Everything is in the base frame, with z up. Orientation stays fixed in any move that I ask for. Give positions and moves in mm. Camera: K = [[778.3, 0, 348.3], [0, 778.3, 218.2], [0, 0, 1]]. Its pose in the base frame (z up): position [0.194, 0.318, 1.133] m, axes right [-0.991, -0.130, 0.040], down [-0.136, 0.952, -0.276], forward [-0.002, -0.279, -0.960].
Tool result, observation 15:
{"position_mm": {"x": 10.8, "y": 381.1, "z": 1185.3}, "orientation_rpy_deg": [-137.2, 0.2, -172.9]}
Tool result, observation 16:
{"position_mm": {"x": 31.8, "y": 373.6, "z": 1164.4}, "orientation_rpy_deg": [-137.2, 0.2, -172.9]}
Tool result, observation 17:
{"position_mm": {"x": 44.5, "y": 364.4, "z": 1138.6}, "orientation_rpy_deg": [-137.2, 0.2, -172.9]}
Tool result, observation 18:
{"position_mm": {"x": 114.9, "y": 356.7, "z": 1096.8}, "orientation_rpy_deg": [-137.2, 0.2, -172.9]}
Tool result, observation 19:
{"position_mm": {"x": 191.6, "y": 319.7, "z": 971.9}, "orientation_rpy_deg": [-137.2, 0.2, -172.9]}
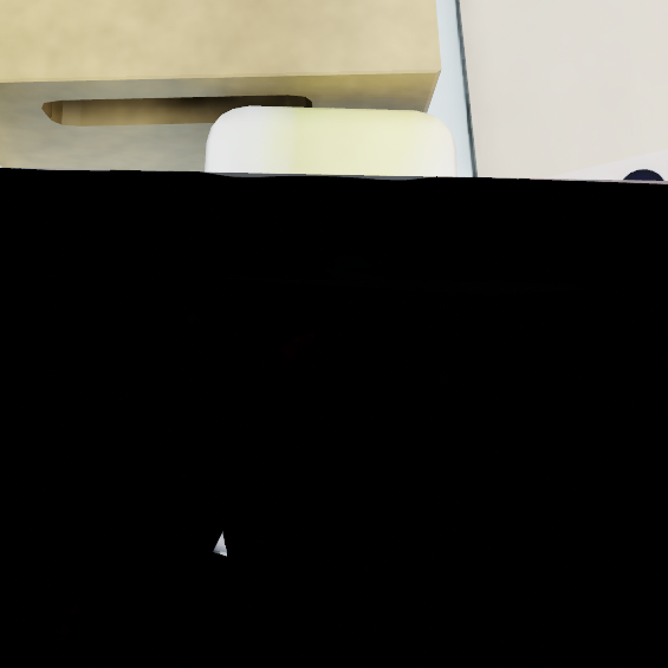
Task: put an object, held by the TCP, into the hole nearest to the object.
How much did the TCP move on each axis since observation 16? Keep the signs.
{"x": 159.8, "y": -53.9, "z": -192.5}
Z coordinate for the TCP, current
971.9
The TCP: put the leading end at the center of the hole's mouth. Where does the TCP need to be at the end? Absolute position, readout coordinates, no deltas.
{"x": 226.0, "y": 322.8, "z": 967.7}
